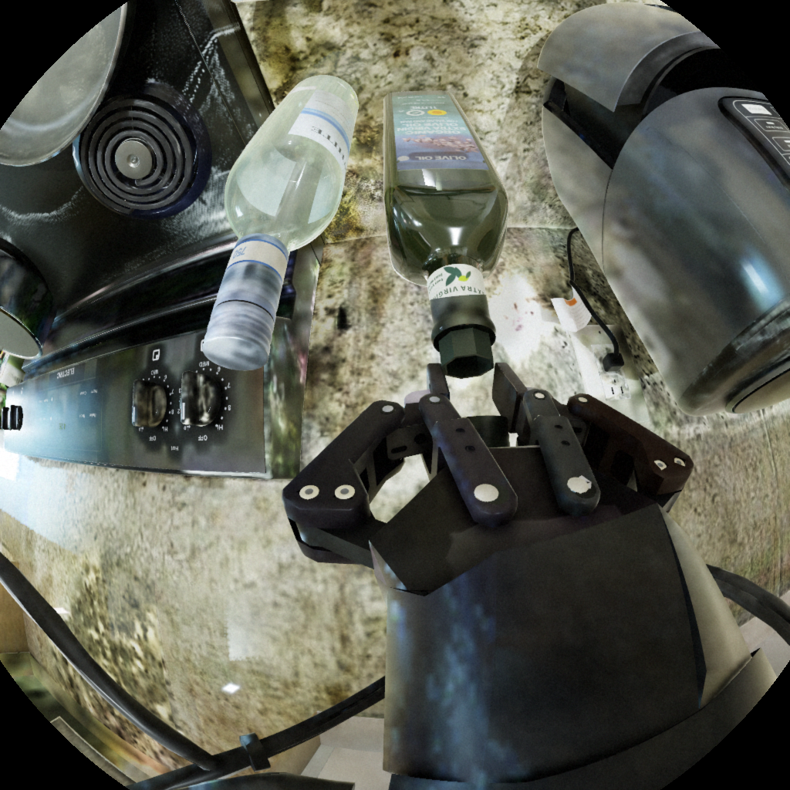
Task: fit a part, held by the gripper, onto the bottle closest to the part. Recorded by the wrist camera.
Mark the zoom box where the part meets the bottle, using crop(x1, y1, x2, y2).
crop(420, 320, 550, 450)
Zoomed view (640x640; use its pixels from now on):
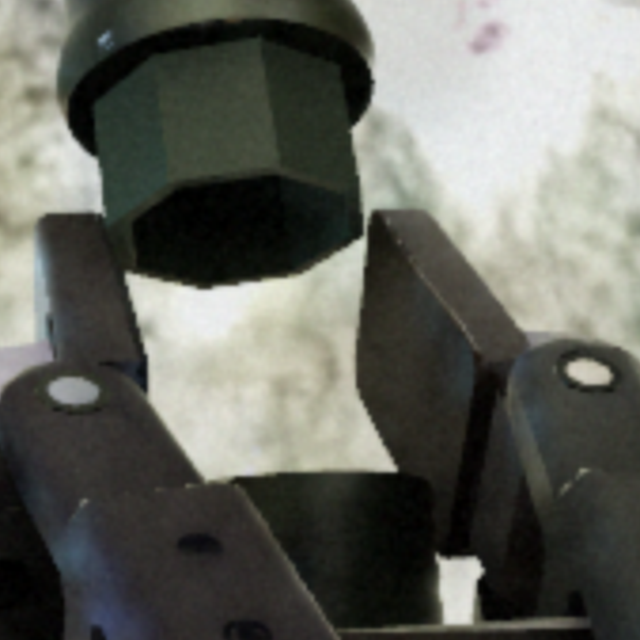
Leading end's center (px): (273, 499)
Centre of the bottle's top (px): (238, 232)
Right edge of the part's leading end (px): (433, 486)
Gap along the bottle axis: 23 mm
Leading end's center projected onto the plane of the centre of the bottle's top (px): (248, 283)

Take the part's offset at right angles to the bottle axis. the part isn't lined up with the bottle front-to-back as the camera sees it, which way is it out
back, away from the camera

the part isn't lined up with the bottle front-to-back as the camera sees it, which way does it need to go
forward, toward the camera

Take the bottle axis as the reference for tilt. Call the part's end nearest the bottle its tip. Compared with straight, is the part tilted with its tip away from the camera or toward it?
It's tilted with its tip toward the camera.
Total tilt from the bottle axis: 8.0°
